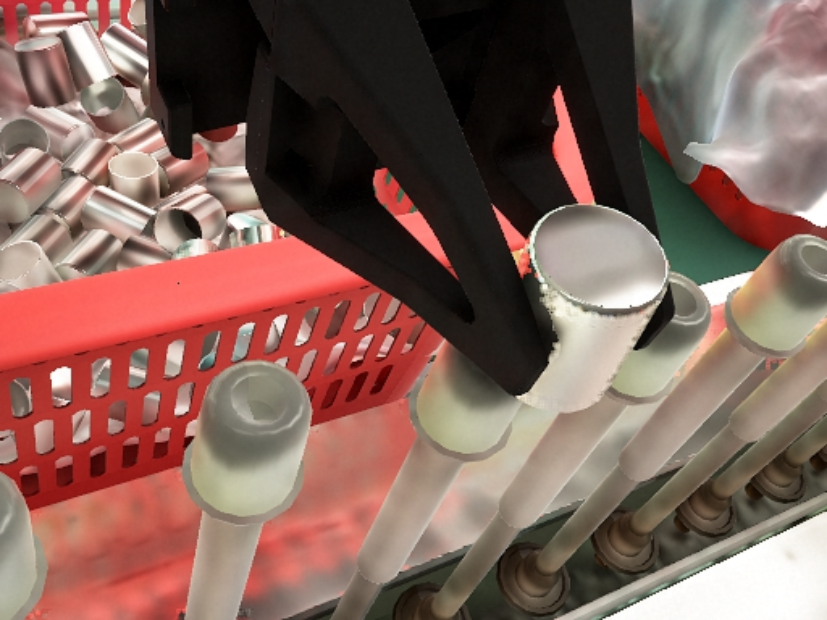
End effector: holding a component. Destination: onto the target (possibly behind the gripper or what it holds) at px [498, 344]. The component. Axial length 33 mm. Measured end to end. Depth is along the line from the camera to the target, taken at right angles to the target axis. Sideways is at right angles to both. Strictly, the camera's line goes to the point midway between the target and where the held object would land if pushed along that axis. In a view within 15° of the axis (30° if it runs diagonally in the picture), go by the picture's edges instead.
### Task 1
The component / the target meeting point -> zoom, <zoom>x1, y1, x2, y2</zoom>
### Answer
<zoom>390, 190, 660, 460</zoom>
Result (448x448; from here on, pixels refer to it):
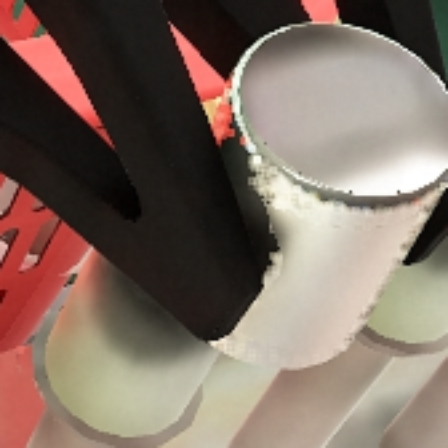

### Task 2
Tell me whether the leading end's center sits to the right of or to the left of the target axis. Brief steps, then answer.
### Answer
Leading end at [266, 277], target at [180, 256]
Gap along the axis ≈ 4.0 mm
Pushed straight on, it lands at [255, 296]
Its miss has a component of 85.3 px to the right
Scale that way ≈ 8.16 px/mm
Offset = 85.3 / 8.16 = 10.5 mm
Final answer: right

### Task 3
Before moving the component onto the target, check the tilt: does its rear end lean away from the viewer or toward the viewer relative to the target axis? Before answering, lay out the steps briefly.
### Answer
Leading end at [266, 277]
30 mm back along its center line: [342, 119]
If it were straight, that would be at [366, 111]
The difference has a component of 16.3 px toward the viewer
At about 6.14 px/mm, that's 16.3 / 6.14 = 2.7 mm
Its rear end leans asin(2.7 / 30) = 5° that way, so its leading end points away from the viewer
Final answer: toward

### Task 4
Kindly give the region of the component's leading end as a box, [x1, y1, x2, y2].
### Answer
[163, 193, 369, 368]

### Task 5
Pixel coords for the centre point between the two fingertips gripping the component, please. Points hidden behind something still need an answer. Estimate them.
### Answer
[341, 276]

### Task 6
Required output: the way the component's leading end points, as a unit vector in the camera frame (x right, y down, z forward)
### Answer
[-0.15, 0.60, 0.79]

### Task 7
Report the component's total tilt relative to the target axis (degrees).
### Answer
6
